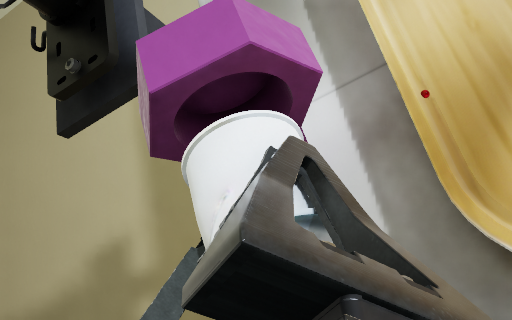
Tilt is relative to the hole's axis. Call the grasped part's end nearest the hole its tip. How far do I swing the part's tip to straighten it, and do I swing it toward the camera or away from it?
7.7°, toward the camera

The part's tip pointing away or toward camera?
away

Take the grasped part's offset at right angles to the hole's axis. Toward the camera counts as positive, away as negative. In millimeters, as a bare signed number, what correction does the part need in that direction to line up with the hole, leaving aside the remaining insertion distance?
-5

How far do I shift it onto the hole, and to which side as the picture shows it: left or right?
2 mm to the right

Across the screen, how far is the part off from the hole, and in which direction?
2 mm to the left

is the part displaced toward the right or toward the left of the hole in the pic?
toward the left
